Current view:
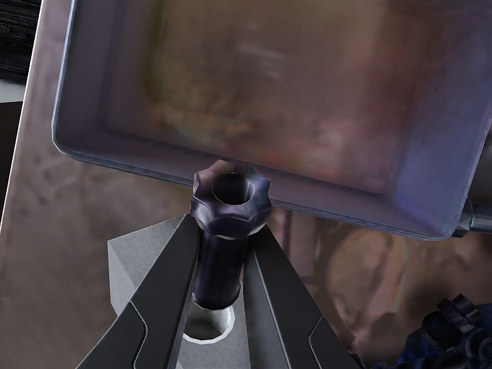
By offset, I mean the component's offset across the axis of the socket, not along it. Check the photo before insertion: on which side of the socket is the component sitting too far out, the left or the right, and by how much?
The right, 1.8 mm
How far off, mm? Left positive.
-1.8 mm
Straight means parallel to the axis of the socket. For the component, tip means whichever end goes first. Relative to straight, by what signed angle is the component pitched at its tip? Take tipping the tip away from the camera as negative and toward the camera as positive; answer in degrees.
-7°
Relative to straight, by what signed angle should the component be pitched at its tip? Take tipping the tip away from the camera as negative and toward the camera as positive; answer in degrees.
+7°
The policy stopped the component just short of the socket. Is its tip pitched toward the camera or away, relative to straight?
Its tip is pitched away from the camera.
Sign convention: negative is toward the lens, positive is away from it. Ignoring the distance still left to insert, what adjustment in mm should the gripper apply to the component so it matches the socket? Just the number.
2.4
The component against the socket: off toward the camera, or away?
toward the camera
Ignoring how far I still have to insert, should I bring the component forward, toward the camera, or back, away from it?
I should bring it back.
